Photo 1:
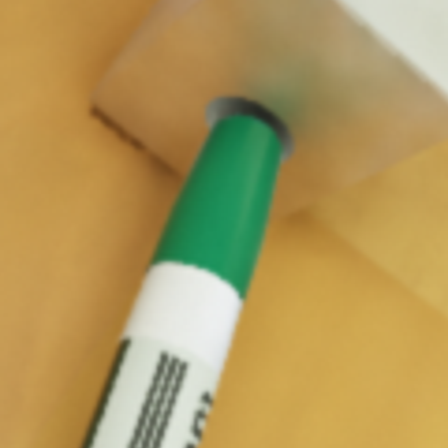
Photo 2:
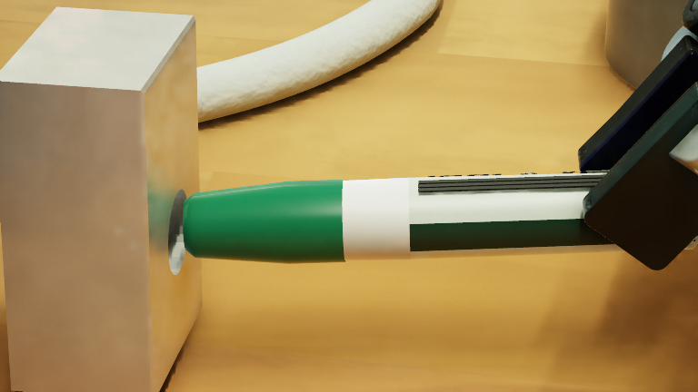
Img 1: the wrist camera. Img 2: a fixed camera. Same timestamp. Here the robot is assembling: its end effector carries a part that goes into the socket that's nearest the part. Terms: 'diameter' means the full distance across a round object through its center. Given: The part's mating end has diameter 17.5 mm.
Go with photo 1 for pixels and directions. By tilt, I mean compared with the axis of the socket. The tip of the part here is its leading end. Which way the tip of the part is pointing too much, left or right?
It points too much to the left.
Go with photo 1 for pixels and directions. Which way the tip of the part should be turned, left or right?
It should be turned to the right.
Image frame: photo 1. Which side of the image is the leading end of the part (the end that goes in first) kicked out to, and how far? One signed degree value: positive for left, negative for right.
8°
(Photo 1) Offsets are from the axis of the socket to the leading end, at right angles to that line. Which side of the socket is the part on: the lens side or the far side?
the lens side
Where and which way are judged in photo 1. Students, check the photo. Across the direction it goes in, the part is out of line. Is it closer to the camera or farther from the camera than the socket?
Closer
